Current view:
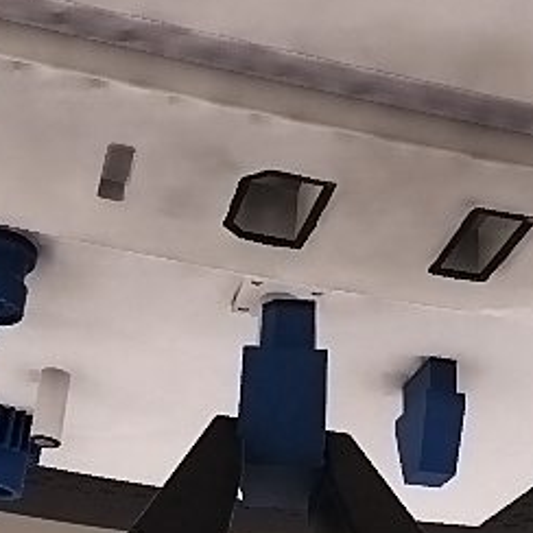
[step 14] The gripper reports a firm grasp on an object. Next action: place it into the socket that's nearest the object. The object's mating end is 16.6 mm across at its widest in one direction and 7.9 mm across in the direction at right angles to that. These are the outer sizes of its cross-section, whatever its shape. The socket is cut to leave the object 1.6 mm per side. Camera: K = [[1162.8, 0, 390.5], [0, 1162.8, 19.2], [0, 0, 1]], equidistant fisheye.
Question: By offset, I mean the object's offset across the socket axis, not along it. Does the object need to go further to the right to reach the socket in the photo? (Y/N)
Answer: N

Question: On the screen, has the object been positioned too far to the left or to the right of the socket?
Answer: It has been positioned too far to the right.

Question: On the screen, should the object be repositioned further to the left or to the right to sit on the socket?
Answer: It should be repositioned further to the left.

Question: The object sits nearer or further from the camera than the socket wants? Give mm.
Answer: Nearer, 5 mm.

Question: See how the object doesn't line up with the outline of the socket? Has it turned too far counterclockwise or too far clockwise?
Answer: counterclockwise

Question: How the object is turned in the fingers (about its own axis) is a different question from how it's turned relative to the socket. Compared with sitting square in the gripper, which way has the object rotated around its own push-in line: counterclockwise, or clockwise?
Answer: It has rotated counterclockwise, by 10.3 degrees.
